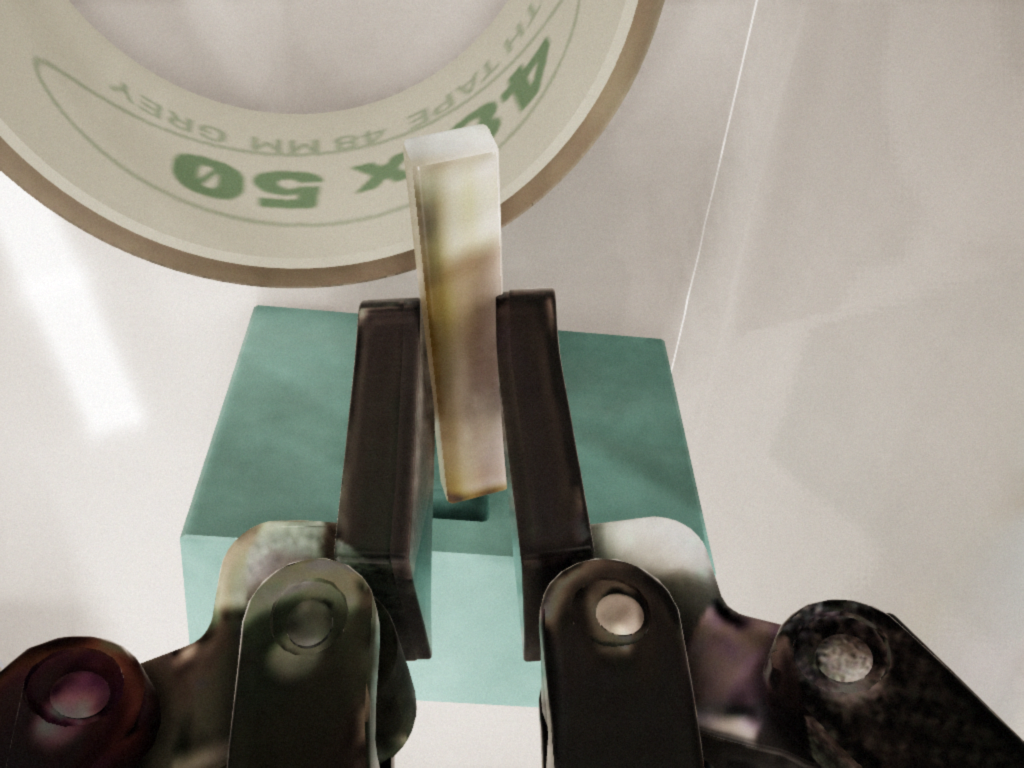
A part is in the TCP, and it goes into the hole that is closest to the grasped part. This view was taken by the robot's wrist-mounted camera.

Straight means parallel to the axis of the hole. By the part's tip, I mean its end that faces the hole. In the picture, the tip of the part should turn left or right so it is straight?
left
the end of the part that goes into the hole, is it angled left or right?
right
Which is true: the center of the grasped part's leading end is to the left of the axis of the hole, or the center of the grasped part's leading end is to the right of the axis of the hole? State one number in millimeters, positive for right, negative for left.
2.6
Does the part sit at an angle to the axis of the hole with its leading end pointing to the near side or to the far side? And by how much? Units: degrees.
14 degrees to the far side
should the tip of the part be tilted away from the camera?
no
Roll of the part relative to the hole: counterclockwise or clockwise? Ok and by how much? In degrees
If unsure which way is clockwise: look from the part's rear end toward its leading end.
17 degrees counterclockwise
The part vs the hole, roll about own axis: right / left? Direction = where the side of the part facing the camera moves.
right
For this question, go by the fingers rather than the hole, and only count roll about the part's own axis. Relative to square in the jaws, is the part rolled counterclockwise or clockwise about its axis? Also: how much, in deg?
15 degrees counterclockwise
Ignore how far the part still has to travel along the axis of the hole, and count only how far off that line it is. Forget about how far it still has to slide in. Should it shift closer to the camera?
No
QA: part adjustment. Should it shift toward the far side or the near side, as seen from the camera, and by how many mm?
Far side, 2.6 mm
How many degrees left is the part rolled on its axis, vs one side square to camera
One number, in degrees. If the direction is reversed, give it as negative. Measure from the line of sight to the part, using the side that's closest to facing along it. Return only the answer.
-12
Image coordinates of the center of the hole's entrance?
(454, 504)
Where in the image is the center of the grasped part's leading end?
(474, 484)
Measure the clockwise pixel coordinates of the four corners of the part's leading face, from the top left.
(439, 478), (500, 462), (510, 490), (448, 506)
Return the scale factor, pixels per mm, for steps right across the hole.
6.9
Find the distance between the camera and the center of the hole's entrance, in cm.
16.3 cm
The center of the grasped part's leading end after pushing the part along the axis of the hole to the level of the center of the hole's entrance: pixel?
(470, 519)
